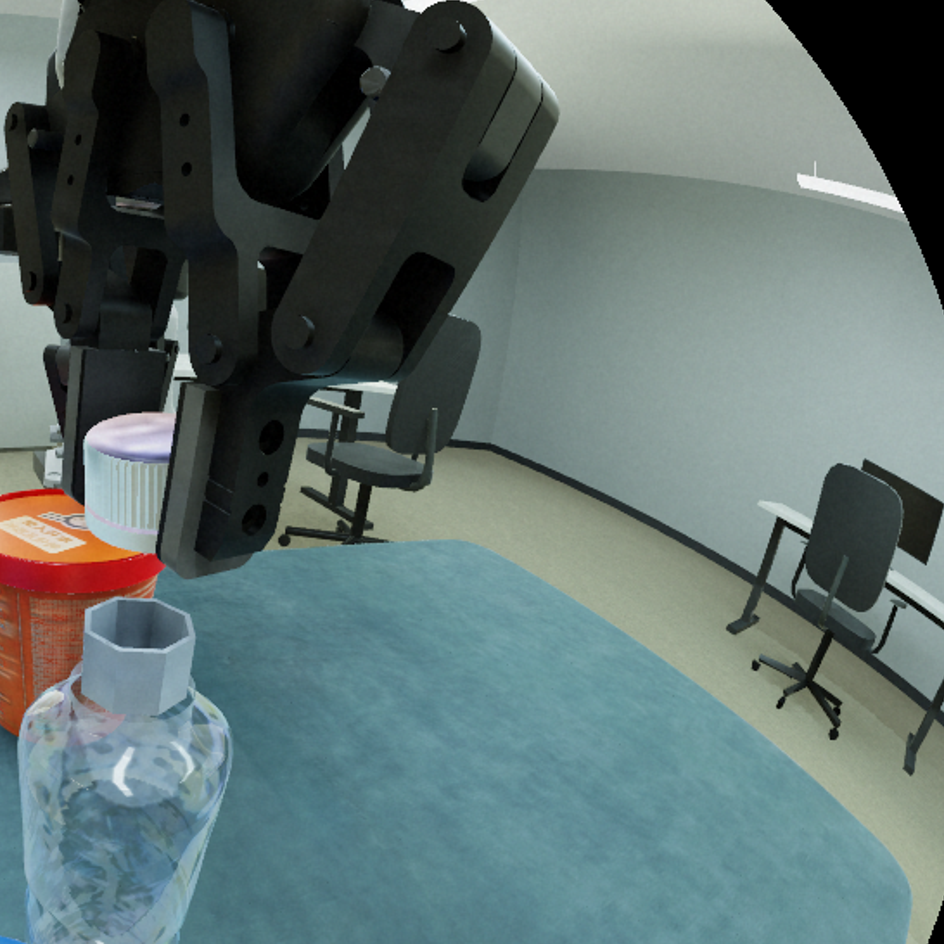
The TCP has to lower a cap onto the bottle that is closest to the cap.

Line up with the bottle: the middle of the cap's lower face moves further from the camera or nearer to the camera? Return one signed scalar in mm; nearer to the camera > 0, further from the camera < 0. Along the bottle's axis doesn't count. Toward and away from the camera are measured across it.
8
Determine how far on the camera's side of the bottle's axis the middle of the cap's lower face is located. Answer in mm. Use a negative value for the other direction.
-8
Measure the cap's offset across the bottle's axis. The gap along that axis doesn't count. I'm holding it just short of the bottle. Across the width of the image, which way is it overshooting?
To the right.
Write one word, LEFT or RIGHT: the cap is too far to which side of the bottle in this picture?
RIGHT
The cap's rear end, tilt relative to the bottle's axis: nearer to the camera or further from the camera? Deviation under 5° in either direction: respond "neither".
Nearer
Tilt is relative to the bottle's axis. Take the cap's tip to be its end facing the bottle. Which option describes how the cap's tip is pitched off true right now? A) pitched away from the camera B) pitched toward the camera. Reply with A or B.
A
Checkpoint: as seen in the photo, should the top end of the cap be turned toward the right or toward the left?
right
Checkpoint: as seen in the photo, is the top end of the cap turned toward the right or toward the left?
left
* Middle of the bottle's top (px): (139, 623)
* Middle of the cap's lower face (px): (157, 517)
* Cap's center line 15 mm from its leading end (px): (158, 456)
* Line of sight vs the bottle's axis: 61°
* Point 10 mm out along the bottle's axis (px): (142, 583)
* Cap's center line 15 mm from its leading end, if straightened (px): (162, 453)
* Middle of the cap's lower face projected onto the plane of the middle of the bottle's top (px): (148, 608)
